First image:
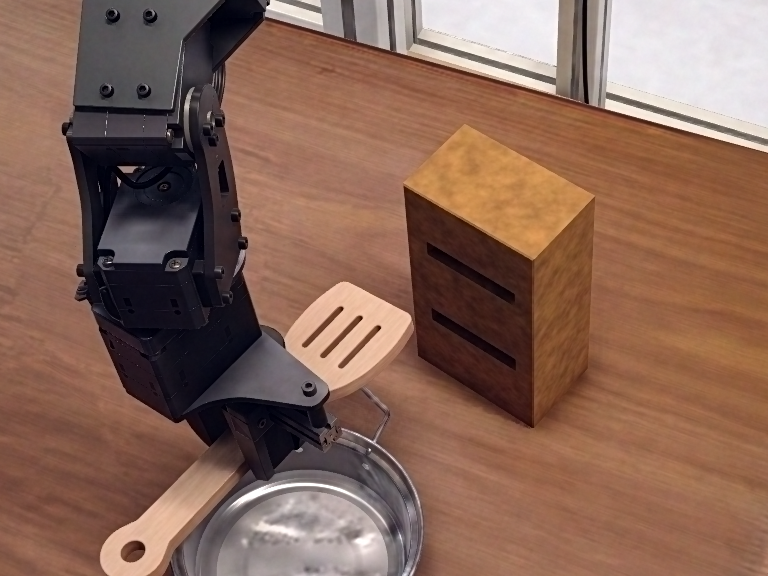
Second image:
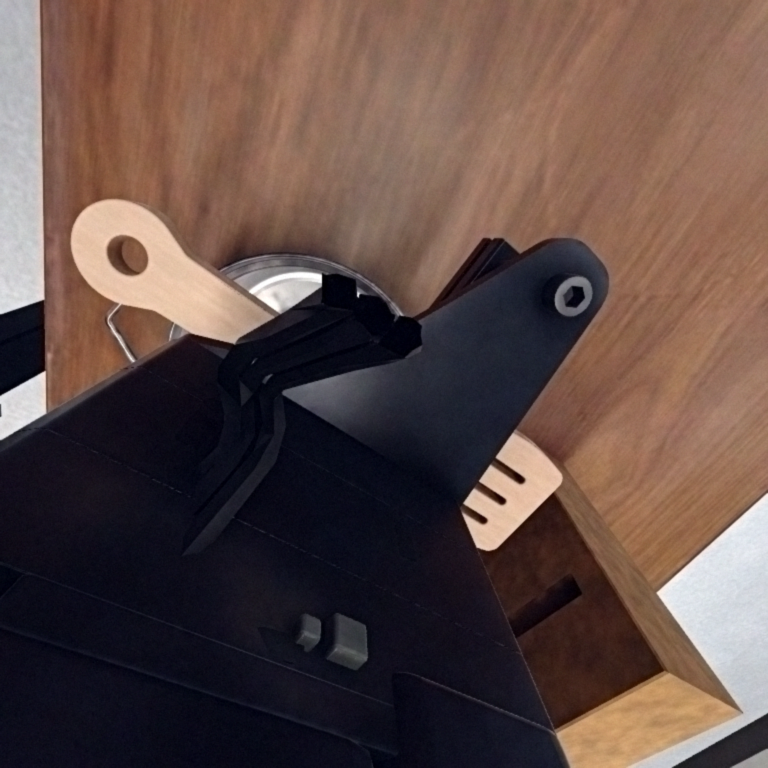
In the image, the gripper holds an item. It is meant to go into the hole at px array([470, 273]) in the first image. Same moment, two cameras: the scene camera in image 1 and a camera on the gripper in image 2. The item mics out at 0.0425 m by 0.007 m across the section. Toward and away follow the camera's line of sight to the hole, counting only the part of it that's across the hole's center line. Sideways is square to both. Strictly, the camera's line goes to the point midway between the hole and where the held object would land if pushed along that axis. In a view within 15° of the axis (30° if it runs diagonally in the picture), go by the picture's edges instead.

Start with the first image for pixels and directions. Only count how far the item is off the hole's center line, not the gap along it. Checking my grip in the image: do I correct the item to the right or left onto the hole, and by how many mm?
Right, 17 mm
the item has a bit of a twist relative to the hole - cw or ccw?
ccw
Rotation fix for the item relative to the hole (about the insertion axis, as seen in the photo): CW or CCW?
CW
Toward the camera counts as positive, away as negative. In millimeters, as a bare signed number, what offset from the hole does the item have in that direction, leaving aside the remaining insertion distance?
-25
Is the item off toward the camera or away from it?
away
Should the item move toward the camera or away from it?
toward
